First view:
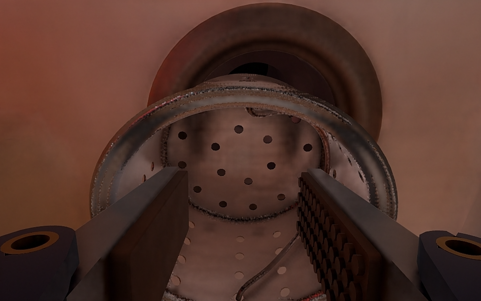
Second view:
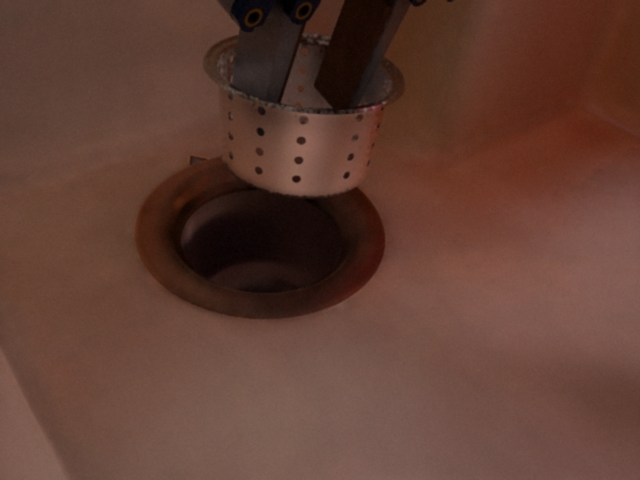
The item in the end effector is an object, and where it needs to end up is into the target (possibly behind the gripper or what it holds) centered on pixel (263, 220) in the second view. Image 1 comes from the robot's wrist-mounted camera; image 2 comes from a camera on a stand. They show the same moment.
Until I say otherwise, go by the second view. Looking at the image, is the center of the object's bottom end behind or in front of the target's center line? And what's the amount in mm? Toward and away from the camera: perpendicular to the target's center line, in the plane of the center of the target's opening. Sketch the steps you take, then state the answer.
The second view: leading end at [295, 160], target at [263, 220]
The first view: leading end at [243, 155], target at [266, 134]
Let g be the gap along the axis, d the offset away from the second view's camera, and s the offset to the right in the second view
s ≈ 12.1 mm
In the second view it looks 26.6 mm out along the axis: 0.76 g + 0.65 d - 0.02 s = 26.6
In the first view it looks -10.6 mm across the axis (right is positive): -0.85 d - 0.53 s = -10.6
Solving: g = 31.1 mm, d = 4.9 mm
Answer: behind, 4.9 mm
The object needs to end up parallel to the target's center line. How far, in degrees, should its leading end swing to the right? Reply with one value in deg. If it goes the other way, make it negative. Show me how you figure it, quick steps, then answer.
Leading end at [295, 160]
30 mm back along its center line: [302, 95]
If it were straight, that would be at [301, 98]
The difference has a component of 1.6 px to the right
At about 2.5 px/mm, that's 1.6 / 2.5 = 0.6 mm
Its back end leans asin(0.6 / 30) = 1° that way, so its leading end points to the left
Answer: 1
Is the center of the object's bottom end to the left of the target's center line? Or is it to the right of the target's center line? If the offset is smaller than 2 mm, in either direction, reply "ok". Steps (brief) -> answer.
Leading end at [295, 160], target at [263, 220]
Gap along the axis ≈ 31.1 mm
Pushed straight in, it lands at [290, 215]
Its miss has a component of 26.2 px to the right
Scale that way ≈ 2.17 px/mm
Offset = 26.2 / 2.17 = 12.1 mm
Answer: right
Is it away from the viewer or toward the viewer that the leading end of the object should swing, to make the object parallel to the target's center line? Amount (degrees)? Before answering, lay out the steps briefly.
If it were straight, the object would be seen about 56° from end-on
It's seen about 60° from end-on
Its back end leans 60 - 56 = 4° away from the viewer, so its leading end points toward the viewer
Answer: away, 4°
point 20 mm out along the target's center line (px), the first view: [271, 151]
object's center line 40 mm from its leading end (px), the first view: [242, 227]
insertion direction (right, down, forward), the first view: [-0.05, -0.42, 0.91]
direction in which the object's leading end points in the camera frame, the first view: [0.02, -0.46, 0.89]
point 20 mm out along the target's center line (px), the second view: [265, 185]
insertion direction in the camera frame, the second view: [-0.11, 0.74, 0.66]
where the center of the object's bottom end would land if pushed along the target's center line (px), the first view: [240, 127]
